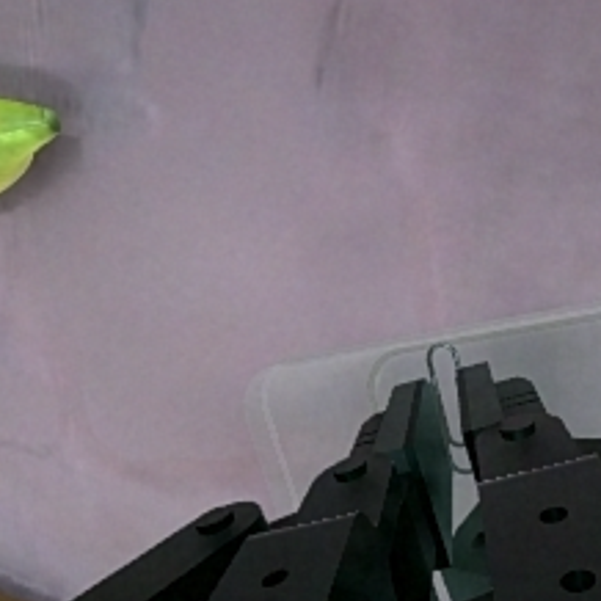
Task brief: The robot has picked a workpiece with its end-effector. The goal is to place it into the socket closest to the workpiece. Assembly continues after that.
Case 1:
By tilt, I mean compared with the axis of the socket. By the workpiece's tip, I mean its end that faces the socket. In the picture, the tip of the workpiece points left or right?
left
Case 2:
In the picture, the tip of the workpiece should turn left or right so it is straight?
right
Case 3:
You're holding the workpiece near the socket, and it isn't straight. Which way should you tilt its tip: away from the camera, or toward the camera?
away
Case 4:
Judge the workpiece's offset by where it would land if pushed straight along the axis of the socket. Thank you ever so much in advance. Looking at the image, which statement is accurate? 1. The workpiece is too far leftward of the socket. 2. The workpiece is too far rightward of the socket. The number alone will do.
1
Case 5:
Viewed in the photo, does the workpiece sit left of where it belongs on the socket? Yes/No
Yes
